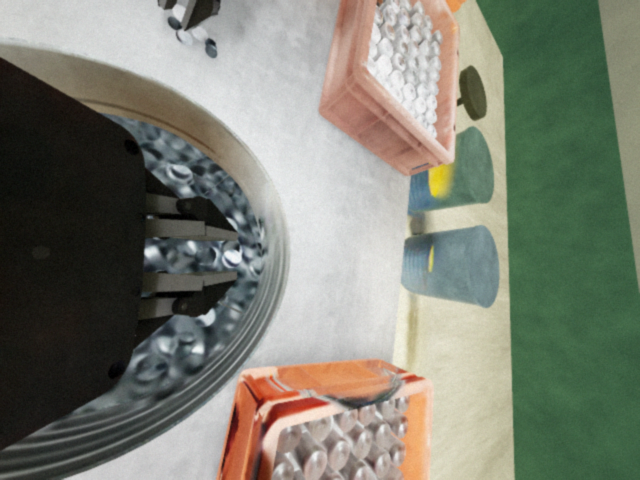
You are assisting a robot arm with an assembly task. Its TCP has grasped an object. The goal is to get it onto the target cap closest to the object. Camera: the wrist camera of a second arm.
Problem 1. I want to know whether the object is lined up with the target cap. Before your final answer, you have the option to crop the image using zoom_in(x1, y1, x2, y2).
zoom_in(130, 0, 230, 100)
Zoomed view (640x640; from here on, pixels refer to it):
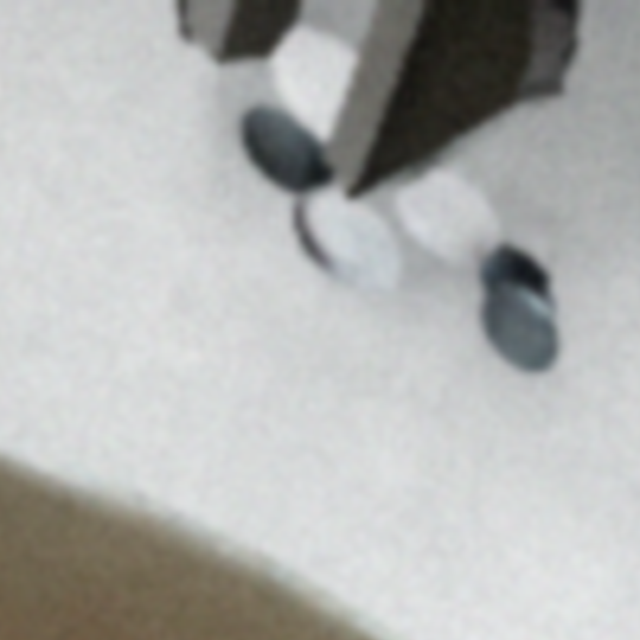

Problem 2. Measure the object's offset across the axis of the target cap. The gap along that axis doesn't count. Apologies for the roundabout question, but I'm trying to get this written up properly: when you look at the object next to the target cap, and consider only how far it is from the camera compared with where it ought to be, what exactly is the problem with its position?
It's too far from the camera

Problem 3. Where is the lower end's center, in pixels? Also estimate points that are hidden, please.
(331, 95)

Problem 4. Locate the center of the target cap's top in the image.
(348, 234)

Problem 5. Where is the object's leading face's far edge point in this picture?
(334, 46)

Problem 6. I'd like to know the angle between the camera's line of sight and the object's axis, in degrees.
40

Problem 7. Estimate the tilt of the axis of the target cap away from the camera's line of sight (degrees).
43

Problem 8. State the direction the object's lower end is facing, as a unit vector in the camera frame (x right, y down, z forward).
[-0.56, -0.02, 0.83]

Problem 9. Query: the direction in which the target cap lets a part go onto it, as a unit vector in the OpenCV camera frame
[-0.58, 0.08, 0.81]

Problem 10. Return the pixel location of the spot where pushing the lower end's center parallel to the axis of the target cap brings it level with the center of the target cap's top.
(326, 196)
